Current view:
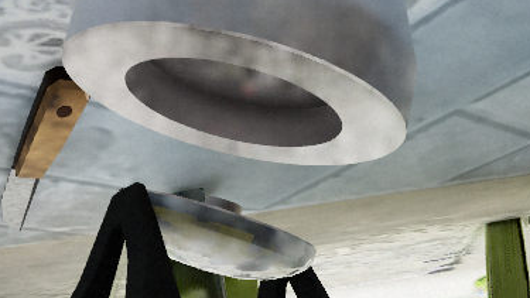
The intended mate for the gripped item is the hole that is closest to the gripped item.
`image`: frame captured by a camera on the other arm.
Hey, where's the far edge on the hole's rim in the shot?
[227, 138]

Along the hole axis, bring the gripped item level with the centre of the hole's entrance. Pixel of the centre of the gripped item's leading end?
[241, 126]

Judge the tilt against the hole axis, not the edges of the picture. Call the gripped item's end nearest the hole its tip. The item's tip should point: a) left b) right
a

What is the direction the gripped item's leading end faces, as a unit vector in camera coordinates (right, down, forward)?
[0.29, -0.95, 0.08]

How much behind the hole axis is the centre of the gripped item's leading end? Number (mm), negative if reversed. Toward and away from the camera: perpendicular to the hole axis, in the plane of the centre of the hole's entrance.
+18.9

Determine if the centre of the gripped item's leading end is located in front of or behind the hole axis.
behind

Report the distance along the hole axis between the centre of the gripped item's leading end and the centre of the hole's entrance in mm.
30.0 mm

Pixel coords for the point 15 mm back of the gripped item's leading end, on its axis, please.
[212, 240]

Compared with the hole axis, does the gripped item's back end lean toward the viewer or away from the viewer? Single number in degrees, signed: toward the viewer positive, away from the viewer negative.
-5

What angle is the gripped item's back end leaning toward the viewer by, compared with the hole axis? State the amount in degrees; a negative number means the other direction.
-5

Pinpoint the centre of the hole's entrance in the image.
[233, 107]

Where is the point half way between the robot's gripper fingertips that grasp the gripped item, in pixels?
[211, 218]

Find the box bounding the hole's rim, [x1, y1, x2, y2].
[124, 57, 342, 147]
